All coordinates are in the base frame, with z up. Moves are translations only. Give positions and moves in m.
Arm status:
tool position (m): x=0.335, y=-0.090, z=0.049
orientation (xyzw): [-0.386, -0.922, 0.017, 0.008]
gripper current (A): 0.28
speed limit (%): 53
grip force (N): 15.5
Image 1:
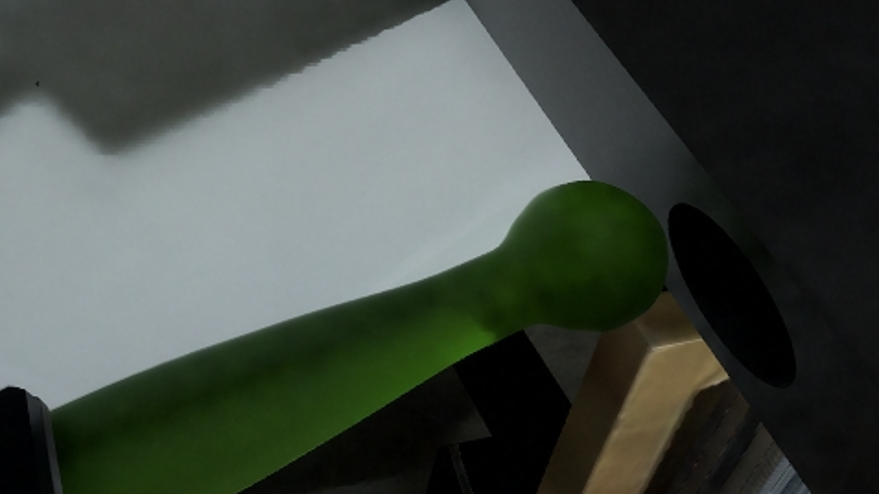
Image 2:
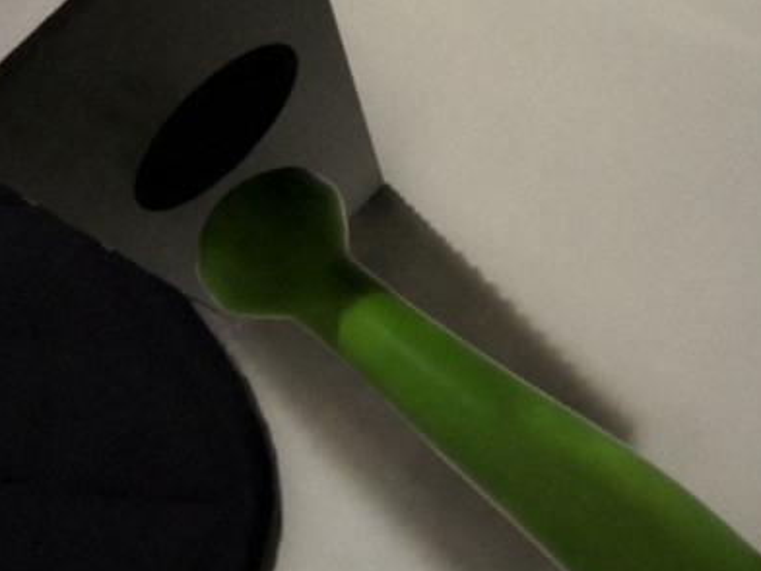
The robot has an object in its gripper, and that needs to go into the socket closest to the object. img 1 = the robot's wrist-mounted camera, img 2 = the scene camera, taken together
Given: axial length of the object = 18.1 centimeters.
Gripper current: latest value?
0.28 A
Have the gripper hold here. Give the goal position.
x=0.335, y=-0.090, z=0.049
